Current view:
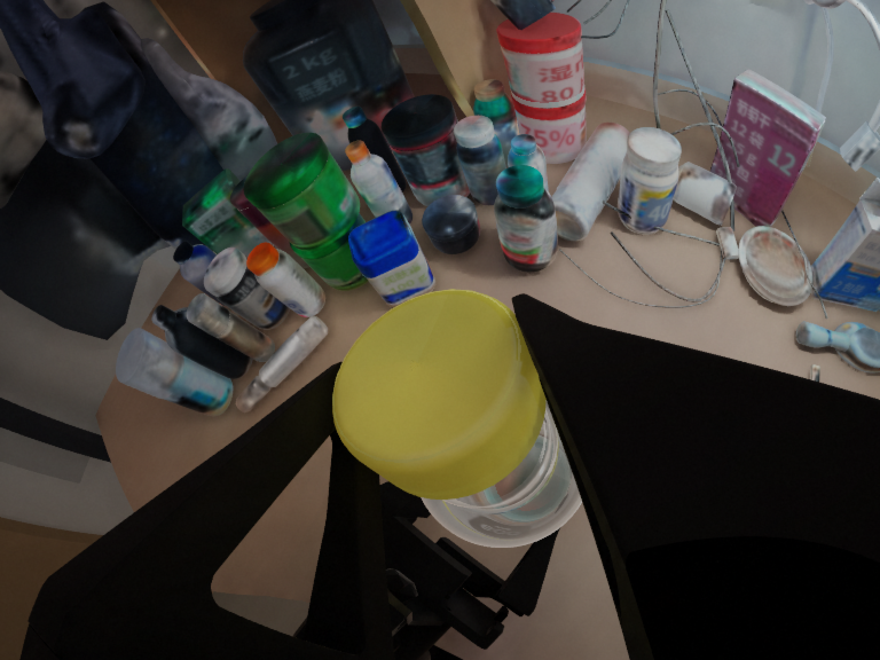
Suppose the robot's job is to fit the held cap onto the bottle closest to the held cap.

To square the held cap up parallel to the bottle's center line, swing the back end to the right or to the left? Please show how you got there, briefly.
Leading end at [453, 410]
10 mm back along its center line: [435, 386]
If it were straight, that would be at [440, 399]
The difference has a component of 6.4 px to the left
At about 4.82 px/mm, that's 6.4 / 4.82 = 1.3 mm
Its back end leans asin(1.3 / 10) = 7° that way, so its leading end points to the right
Answer: right
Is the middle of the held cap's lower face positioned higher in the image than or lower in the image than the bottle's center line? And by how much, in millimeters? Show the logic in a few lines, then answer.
Leading end at [453, 410], bottle at [475, 433]
Gap along the axis ≈ 12.2 mm
Pushed straight on, it lands at [465, 420]
Its miss has a component of 13.4 px toward the top of the picture
Scale that way ≈ 3.91 px/mm
Offset = 13.4 / 3.91 = 3.4 mm
Answer: higher, 3.4 mm
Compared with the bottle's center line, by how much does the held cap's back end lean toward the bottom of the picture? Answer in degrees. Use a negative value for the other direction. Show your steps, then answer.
Leading end at [453, 410]
10 mm back along its center line: [435, 386]
If it were straight, that would be at [440, 399]
The difference has a component of 13.6 px toward the top of the picture
At about 4.8 px/mm, that's 13.6 / 4.8 = 2.8 mm
Its back end leans asin(2.8 / 10) = 16° that way, so its leading end points toward the bottom of the picture
Answer: -16
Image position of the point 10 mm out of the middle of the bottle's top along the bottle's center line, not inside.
[466, 426]
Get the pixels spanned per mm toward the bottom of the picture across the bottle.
3.9
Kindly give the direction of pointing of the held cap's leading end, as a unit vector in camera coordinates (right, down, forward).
[0.39, 0.63, 0.67]
